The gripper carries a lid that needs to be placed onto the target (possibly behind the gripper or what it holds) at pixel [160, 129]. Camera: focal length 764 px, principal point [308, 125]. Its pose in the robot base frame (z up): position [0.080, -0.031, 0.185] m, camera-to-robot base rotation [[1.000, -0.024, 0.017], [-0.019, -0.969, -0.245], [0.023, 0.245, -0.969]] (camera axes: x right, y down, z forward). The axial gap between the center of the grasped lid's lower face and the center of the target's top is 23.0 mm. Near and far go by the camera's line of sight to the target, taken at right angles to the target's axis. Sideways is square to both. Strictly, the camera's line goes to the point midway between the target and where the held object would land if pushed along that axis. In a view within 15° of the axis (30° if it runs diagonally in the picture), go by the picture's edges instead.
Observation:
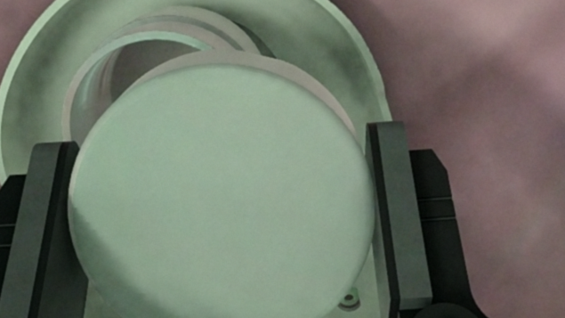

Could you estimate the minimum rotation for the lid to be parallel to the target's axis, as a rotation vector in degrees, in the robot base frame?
[0, 0, 0]
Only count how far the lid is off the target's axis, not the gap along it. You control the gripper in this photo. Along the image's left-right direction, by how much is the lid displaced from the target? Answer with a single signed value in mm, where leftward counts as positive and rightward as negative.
-18.2 mm
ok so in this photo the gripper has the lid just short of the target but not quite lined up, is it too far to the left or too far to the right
too far to the right
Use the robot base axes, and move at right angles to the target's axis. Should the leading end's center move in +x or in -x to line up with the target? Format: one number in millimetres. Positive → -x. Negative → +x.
17.3
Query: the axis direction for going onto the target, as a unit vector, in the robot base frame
[0.00, 0.00, -1.00]
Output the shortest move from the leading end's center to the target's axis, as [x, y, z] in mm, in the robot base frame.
[-17.3, 5.9, 0.0]
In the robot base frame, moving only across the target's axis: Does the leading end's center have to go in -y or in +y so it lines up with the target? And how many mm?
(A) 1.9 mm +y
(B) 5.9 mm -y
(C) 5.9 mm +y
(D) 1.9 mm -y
C
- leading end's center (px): [229, 183]
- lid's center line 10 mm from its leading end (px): [225, 200]
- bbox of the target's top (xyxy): [62, 31, 257, 222]
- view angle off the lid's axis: 19°
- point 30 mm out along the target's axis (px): [135, 168]
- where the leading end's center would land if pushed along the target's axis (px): [237, 152]
